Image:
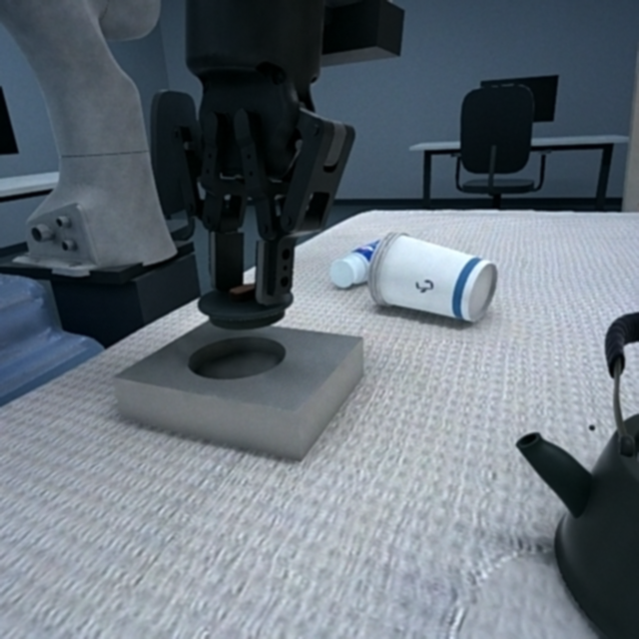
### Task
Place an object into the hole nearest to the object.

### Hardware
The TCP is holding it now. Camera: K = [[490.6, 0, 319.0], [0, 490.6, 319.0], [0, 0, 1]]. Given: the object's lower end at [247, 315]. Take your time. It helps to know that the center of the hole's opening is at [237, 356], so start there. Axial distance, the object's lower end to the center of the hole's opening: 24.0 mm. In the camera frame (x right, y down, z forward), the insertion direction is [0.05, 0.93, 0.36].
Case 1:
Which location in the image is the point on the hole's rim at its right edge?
[285, 350]
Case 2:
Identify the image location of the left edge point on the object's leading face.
[208, 319]
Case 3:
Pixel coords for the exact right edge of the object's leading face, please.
[285, 312]
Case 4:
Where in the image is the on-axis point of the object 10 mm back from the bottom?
[246, 301]
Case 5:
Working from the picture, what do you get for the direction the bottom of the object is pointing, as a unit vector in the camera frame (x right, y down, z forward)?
[0.03, 0.93, 0.36]
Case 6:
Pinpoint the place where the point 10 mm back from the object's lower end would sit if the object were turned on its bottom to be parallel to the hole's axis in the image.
[245, 301]
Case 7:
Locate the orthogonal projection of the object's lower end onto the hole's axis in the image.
[233, 321]
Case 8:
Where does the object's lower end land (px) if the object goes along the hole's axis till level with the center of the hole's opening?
[251, 349]
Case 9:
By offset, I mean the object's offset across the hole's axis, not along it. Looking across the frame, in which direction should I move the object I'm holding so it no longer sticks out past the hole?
To the left.
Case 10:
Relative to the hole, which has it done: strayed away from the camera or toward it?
away
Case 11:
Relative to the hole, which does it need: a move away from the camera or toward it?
toward
